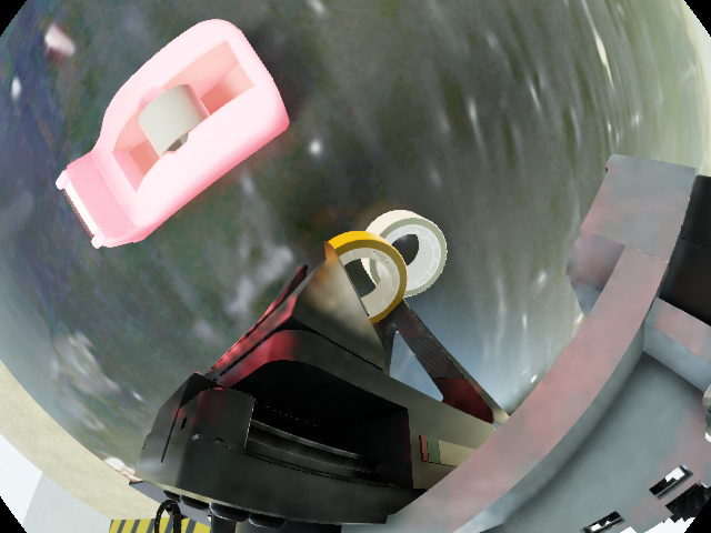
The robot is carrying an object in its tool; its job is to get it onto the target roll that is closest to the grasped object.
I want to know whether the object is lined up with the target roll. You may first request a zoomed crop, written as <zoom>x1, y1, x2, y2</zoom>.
<zoom>190, 70, 530, 410</zoom>
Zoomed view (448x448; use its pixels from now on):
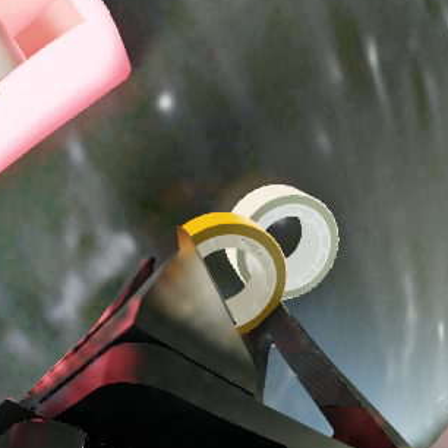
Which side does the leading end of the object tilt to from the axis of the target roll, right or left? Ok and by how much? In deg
0°
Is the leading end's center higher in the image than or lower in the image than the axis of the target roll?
lower
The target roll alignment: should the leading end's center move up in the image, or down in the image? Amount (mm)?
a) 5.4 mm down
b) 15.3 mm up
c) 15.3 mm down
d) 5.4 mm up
d
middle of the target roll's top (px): [289, 249]
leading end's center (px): [218, 270]
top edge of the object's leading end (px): [218, 211]
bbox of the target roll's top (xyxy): [234, 193, 338, 299]
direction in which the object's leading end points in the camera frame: [-0.22, -0.37, 0.90]
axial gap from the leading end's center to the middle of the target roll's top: 1.0 mm
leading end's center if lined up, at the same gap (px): [290, 250]
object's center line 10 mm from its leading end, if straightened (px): [225, 281]
